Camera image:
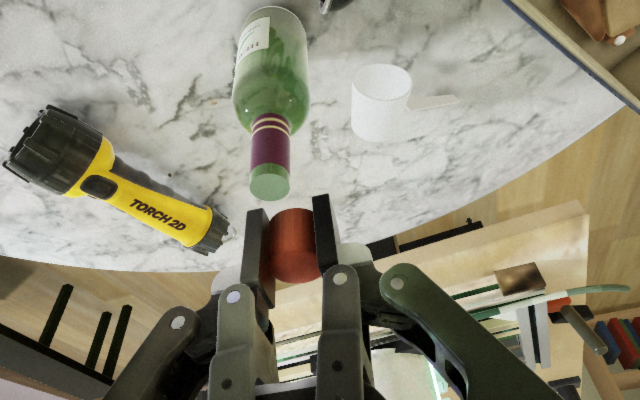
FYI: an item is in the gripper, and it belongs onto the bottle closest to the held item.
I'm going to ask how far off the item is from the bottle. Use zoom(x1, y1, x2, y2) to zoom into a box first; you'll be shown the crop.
zoom(160, 90, 410, 340)
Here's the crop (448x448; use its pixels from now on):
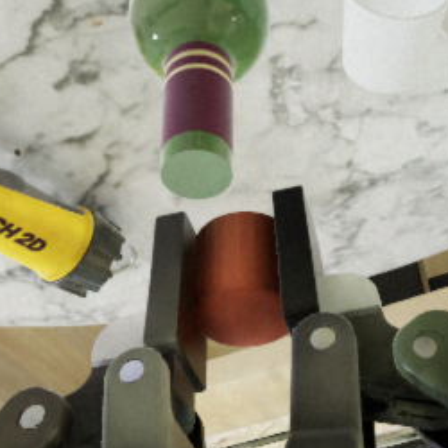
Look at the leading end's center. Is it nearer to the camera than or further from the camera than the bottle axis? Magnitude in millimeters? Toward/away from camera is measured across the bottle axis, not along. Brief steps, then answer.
Leading end at (244, 244), bottle at (196, 175)
Gap along the axis ≈ 34.5 mm
Pushed straight on, it lands at (240, 145)
Its miss has a component of 29.9 px nearer to the camera
Scale that way ≈ 2.53 px/mm
Offset = 29.9 / 2.53 = 11.8 mm
Answer: 11.8 mm nearer
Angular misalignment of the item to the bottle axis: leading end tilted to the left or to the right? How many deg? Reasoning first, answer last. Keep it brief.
Leading end at (244, 244)
20 mm back along its center line: (246, 312)
If it were straight, that would be at (246, 315)
The difference has a component of 0.3 px to the right
At about 4.51 px/mm, that's 0.3 / 4.51 = 0.1 mm
Its back end leans asin(0.1 / 20) = 0° that way
Answer: 0°
